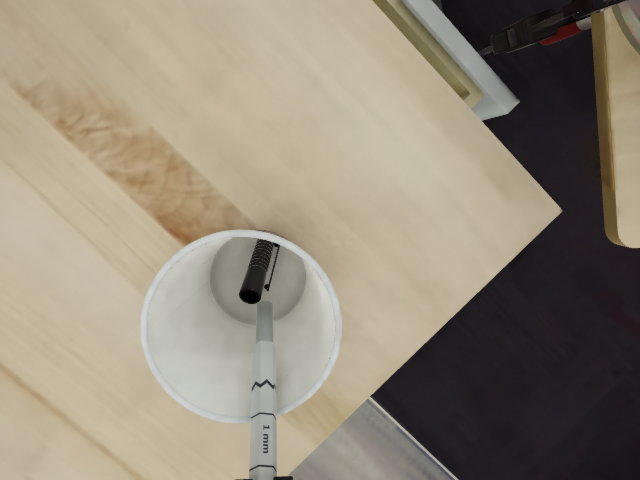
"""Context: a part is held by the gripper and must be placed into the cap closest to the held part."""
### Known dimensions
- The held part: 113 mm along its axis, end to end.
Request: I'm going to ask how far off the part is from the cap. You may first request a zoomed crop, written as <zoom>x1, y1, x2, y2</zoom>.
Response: <zoom>210, 270, 310, 370</zoom>
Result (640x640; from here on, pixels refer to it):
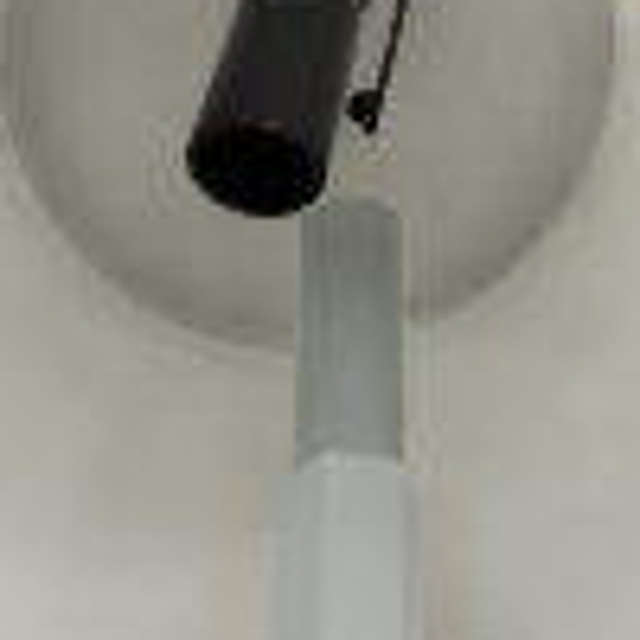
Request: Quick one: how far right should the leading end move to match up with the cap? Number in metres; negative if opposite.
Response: -0.0092
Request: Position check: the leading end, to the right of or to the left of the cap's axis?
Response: Right
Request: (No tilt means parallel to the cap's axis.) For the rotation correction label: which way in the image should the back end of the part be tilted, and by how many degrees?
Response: Left, 10°
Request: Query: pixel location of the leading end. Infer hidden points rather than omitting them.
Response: (351,233)
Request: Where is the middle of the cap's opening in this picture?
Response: (255,170)
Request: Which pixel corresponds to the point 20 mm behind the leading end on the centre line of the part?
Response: (349,425)
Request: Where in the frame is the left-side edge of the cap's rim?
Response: (195,155)
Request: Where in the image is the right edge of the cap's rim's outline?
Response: (314,185)
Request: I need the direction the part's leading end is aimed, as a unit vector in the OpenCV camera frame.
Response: [-0.08, -0.65, 0.76]
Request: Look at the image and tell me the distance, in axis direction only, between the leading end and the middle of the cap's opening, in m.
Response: 0.0062
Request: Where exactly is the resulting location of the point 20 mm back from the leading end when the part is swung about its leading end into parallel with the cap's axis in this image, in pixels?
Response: (303,422)
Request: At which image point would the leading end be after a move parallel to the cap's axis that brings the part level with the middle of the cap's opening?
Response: (365,179)
